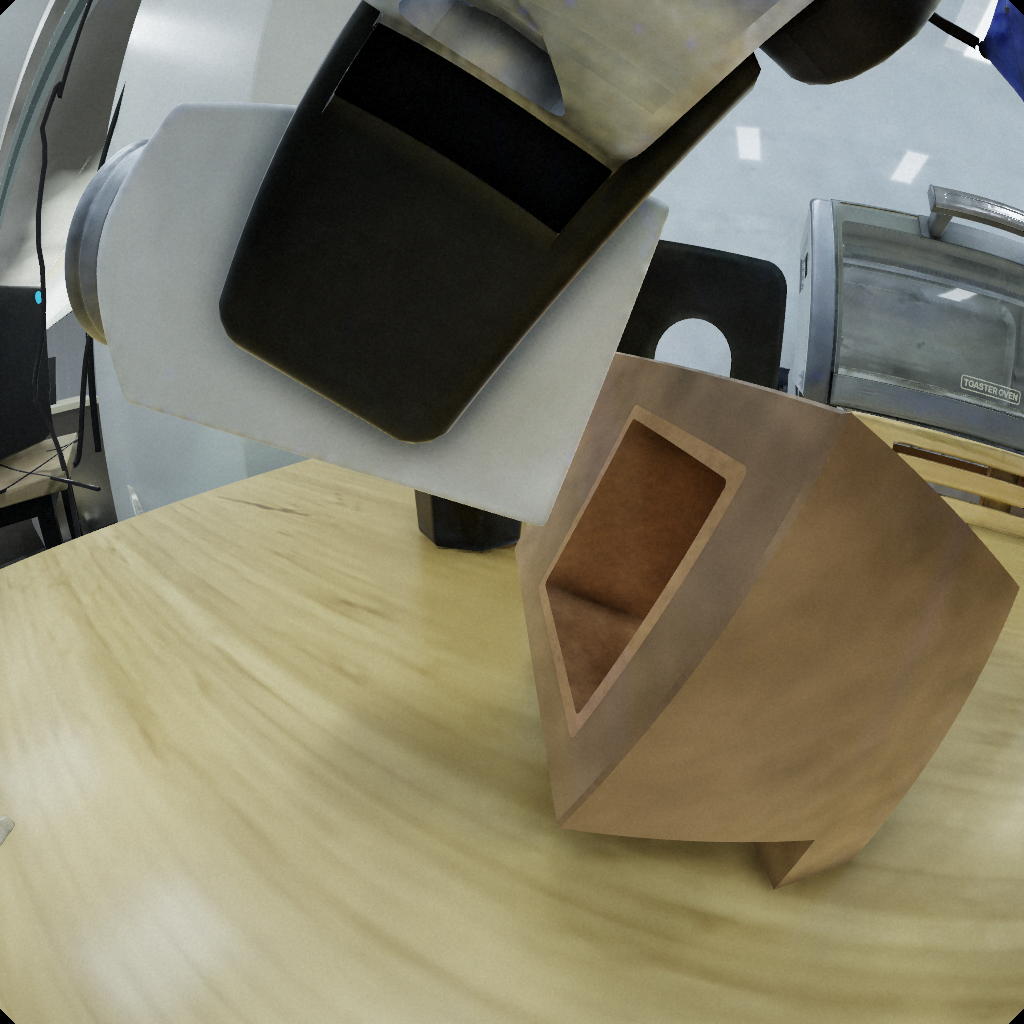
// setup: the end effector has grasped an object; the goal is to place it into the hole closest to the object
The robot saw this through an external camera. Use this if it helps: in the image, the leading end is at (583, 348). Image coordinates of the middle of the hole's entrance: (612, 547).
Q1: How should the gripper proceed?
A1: Tilt the object's tail end 6° up in the image and 3° towards the camera, pivoting on its leading end. Turn it 7° counterclockwise, as seen from its tail end. Move the object 22.7 mm down in the image and 7.4 mm away from the camera. Then slide it straight in.
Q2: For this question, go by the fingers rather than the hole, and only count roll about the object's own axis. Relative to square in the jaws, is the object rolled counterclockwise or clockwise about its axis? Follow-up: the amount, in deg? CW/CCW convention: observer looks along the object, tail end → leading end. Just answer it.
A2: 18° counterclockwise
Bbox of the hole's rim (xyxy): [544, 418, 728, 716]
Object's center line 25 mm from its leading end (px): (388, 287)
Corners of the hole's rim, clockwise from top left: (633, 418), (728, 480), (576, 716), (544, 583)
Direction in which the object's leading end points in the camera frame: [0.95, 0.29, 0.14]
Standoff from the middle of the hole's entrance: 18.1 mm
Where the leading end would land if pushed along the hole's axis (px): (701, 411)
